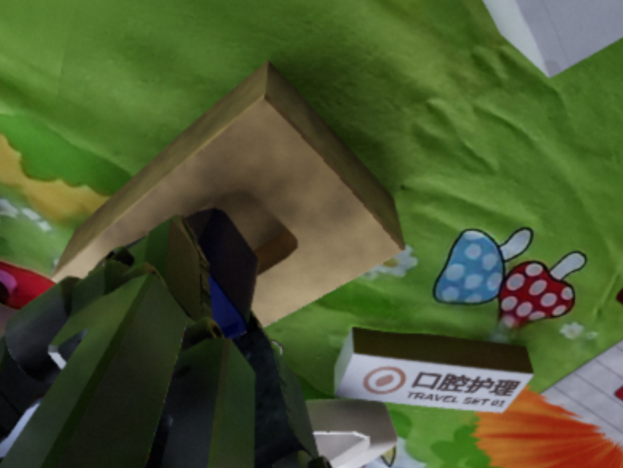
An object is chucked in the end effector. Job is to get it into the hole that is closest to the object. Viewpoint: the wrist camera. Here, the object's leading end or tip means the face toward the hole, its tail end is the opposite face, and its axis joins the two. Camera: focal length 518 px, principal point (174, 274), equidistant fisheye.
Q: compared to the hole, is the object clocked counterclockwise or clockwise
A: clockwise
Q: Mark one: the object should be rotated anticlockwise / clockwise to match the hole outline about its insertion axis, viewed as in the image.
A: anticlockwise
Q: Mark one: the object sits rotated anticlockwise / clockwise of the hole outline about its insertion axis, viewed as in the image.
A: clockwise
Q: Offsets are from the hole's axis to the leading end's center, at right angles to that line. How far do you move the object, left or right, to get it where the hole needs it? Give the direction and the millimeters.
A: 8.4 mm right
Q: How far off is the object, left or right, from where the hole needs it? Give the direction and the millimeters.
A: 8.4 mm left
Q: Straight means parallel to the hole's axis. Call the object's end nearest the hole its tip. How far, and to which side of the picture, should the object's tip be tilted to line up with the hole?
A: 7° to the left
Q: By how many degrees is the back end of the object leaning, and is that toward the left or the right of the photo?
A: 7°, toward the left.
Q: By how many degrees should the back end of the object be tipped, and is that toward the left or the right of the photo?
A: 7°, toward the right.
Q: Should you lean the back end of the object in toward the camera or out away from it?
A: away
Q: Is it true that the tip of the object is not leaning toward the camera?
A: Yes
